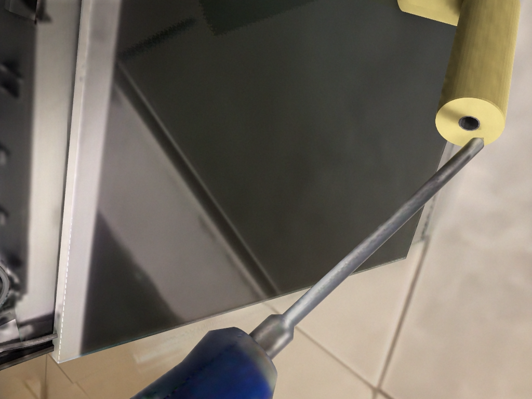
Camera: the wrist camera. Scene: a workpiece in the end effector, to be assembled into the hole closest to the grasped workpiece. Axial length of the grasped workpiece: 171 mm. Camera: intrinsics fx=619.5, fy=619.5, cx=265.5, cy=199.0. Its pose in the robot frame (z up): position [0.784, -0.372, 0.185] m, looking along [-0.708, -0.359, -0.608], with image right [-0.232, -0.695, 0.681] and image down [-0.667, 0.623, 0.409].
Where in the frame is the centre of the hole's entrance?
(469, 123)

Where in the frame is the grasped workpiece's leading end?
(483, 137)

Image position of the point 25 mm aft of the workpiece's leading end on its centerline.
(429, 190)

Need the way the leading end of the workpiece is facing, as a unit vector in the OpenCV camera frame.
[0.69, -0.57, 0.44]

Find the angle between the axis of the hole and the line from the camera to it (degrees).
42.0 degrees

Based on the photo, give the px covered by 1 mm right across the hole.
3.9

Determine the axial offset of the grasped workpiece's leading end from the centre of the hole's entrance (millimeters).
2.3 mm

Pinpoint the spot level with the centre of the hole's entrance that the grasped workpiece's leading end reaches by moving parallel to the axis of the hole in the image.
(484, 131)

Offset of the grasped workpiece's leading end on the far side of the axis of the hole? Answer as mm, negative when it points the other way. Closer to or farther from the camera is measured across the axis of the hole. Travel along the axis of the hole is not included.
2.2

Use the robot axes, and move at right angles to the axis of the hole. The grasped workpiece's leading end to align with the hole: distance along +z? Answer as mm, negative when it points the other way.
-3.5

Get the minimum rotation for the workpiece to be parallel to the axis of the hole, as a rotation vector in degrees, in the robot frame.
[25, -2, 5]

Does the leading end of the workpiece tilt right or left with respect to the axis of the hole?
Right

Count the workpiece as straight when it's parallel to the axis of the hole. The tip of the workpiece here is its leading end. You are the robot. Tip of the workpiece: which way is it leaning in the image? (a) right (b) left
a

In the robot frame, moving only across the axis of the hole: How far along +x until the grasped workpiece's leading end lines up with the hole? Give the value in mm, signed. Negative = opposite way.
2.6

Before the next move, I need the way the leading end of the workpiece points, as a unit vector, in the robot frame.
[-0.09, -1.00, -0.03]
